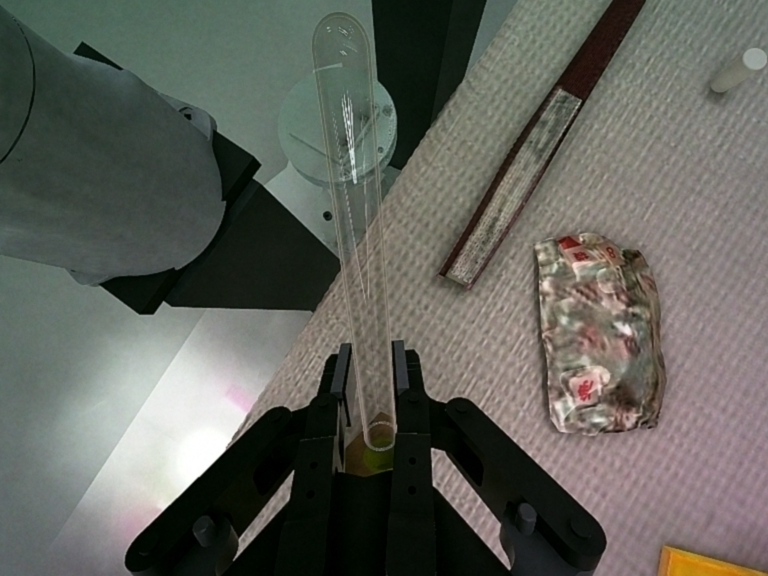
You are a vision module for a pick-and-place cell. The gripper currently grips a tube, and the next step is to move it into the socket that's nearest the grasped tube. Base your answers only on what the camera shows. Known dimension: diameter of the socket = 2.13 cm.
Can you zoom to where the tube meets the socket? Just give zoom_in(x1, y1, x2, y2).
zoom_in(280, 290, 500, 510)
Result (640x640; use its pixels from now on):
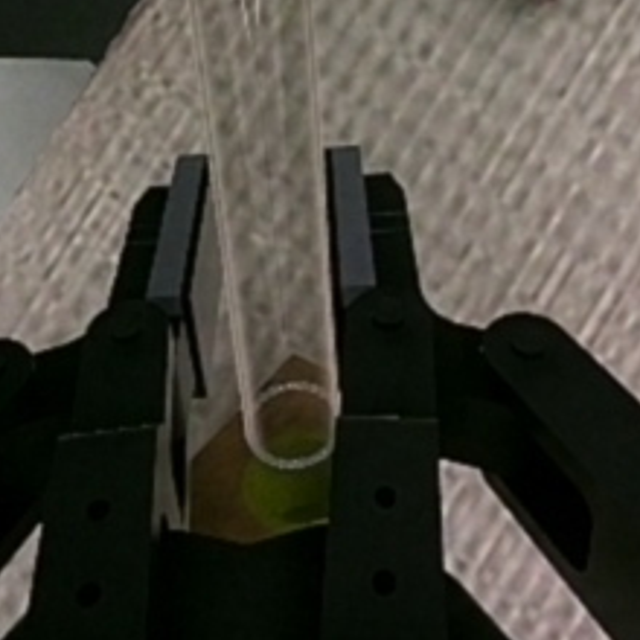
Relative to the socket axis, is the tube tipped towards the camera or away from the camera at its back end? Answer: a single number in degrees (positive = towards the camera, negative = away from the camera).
4.3
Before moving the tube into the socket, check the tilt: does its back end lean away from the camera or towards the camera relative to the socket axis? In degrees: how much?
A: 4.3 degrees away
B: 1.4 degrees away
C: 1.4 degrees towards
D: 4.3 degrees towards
D
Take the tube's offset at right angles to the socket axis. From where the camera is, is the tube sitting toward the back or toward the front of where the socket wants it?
front
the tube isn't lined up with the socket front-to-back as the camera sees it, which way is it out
forward, toward the camera
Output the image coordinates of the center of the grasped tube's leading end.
[293, 425]
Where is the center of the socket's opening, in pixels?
[303, 479]
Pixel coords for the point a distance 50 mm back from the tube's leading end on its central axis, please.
[274, 238]
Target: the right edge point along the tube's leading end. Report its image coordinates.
[342, 418]
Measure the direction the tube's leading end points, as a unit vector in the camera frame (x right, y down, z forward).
[0.07, 0.89, 0.45]
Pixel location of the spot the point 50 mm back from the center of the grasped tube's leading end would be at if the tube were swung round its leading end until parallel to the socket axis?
[272, 225]
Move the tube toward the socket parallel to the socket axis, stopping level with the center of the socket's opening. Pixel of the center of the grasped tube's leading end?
[300, 487]
